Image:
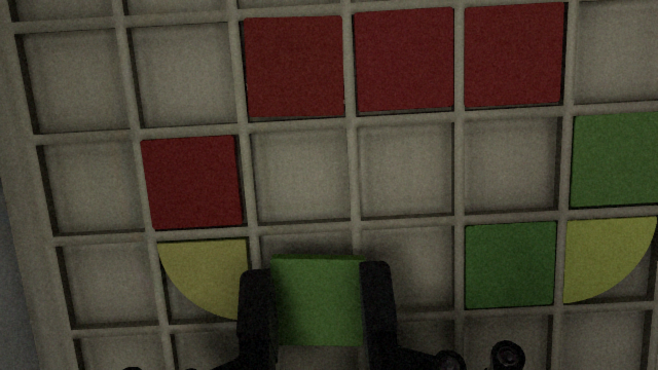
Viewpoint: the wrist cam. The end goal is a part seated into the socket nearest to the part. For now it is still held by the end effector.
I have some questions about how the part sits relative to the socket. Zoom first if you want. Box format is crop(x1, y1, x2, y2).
crop(210, 160, 420, 370)
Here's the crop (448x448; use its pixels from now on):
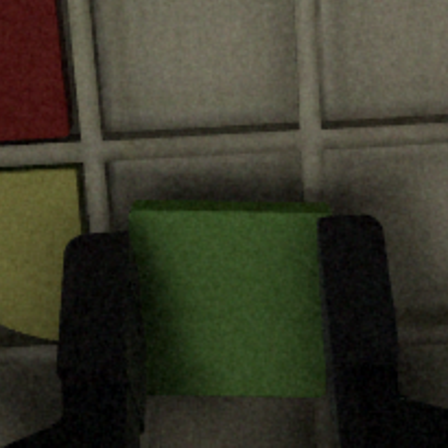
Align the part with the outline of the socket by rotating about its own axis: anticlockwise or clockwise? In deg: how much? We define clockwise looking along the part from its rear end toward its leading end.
Anticlockwise, 5 degrees
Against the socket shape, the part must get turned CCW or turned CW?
CCW
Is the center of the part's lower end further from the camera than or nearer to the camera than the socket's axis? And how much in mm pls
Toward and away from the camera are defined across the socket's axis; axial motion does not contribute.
Further, 3 mm
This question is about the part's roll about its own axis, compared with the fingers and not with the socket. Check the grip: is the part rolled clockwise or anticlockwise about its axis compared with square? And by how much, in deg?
Clockwise, 6 degrees
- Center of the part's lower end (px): (229, 293)
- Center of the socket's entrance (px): (209, 248)
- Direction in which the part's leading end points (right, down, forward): [-0.01, -0.24, 0.97]
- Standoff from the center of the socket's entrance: 7 mm
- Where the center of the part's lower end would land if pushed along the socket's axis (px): (230, 269)
